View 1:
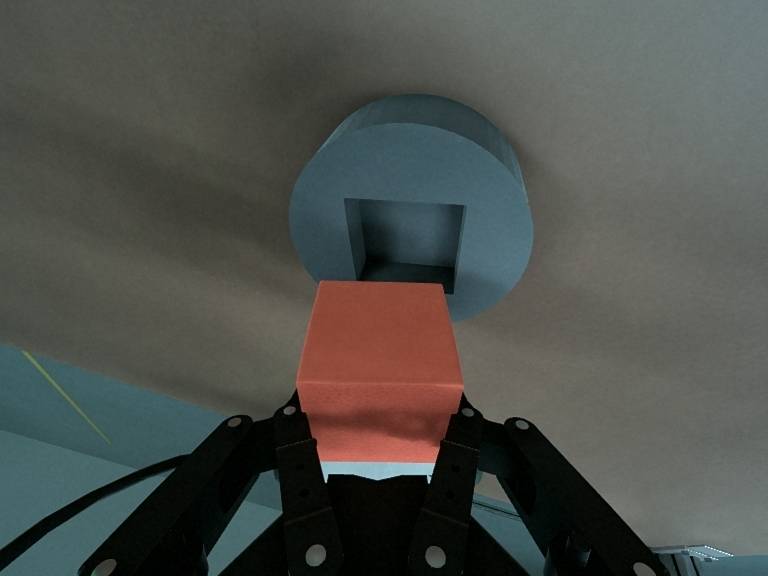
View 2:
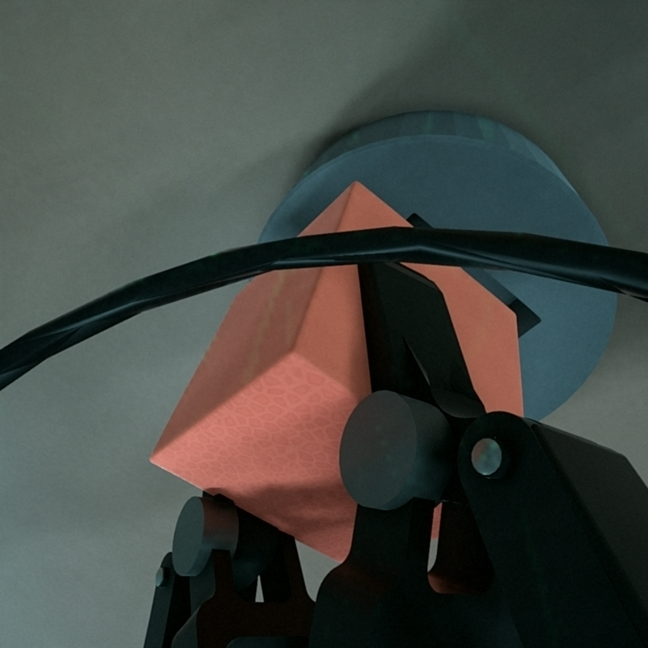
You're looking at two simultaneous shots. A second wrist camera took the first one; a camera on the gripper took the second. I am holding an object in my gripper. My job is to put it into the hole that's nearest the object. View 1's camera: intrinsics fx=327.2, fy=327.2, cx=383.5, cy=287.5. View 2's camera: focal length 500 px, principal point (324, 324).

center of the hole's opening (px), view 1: (403, 250)
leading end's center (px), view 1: (380, 325)
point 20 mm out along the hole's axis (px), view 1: (397, 274)
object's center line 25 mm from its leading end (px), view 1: (379, 360)
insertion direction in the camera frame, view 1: [0.19, -0.69, 0.70]
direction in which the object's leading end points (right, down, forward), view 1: [0.00, -0.62, 0.79]
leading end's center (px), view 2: (366, 305)
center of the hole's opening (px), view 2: (418, 321)
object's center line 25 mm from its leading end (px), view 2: (351, 367)
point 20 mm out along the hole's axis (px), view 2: (416, 351)
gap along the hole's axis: 32 mm
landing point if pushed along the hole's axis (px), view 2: (376, 260)
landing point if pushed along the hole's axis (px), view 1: (390, 285)

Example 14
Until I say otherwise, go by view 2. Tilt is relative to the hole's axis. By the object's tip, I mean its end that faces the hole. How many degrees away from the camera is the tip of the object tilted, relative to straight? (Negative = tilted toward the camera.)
-12°

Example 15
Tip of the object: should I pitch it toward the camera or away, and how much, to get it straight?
Away, 12°

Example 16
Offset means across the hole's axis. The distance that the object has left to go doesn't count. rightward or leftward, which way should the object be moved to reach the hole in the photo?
rightward

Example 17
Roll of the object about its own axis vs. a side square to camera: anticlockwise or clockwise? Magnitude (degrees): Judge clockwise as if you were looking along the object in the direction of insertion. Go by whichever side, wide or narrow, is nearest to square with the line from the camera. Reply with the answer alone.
clockwise, 32°

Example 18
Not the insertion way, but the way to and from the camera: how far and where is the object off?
23 mm too close to the camera

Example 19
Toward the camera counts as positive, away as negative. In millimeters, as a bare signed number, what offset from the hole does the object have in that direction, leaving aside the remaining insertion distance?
23

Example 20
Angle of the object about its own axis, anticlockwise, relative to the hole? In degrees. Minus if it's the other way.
-3

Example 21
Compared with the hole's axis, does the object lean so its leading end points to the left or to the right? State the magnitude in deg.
right, 1°

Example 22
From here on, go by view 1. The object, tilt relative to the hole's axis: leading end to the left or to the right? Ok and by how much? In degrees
left, 9°

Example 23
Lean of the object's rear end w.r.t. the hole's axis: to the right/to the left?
right

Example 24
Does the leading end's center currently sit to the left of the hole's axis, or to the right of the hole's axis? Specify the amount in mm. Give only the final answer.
left, 3 mm

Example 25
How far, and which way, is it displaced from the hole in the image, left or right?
3 mm left
